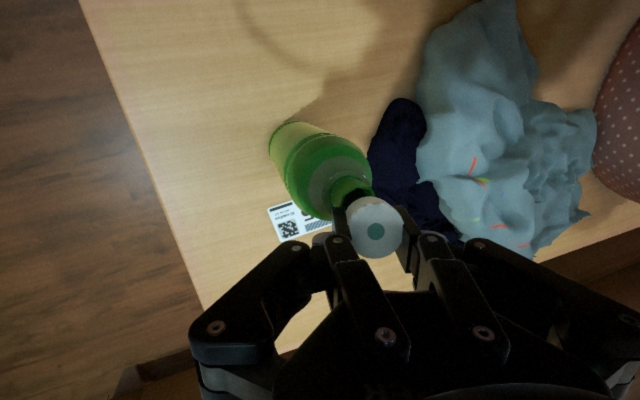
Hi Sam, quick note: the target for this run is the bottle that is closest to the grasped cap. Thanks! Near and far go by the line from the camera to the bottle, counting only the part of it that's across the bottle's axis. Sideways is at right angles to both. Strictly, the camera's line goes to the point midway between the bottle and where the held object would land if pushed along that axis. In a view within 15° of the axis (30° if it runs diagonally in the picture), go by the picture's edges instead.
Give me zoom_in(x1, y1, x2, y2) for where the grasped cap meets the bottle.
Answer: zoom_in(310, 130, 420, 240)
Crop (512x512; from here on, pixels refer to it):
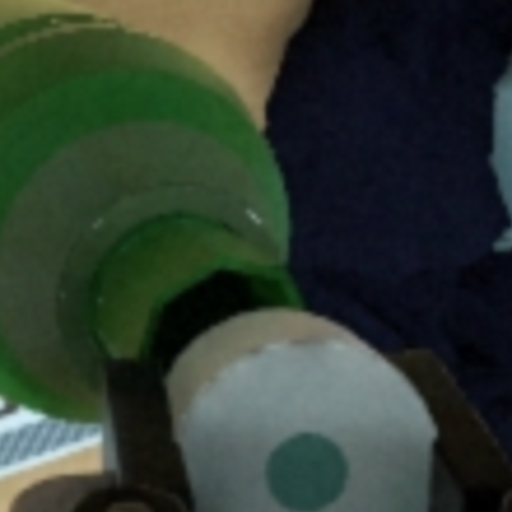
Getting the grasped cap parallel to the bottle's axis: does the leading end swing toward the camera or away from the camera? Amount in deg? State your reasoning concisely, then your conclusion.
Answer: If it were straight, the grasped cap would be seen about 34° from end-on
It's seen about 18° from end-on
Its tail end leans 34 - 18 = 16° toward the camera, so its leading end points away from the camera
Answer: Toward, 16°
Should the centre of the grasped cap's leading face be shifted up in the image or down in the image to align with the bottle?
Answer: Up
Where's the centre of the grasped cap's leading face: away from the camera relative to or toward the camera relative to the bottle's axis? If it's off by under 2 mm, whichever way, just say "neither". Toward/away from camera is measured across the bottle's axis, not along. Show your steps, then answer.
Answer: Leading end at (272, 426), bottle at (225, 348)
Gap along the axis ≈ 7.1 mm
Pushed straight on, it lands at (249, 404)
Its miss has a component of 55.9 px away from the camera
Scale that way ≈ 6.68 px/mm
Offset = 55.9 / 6.68 = 8.4 mm
Answer: Away
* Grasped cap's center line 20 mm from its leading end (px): (305, 471)
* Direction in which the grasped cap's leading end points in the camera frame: [-0.02, -0.18, 0.98]
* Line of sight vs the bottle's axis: 31°
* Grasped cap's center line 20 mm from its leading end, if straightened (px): (347, 497)
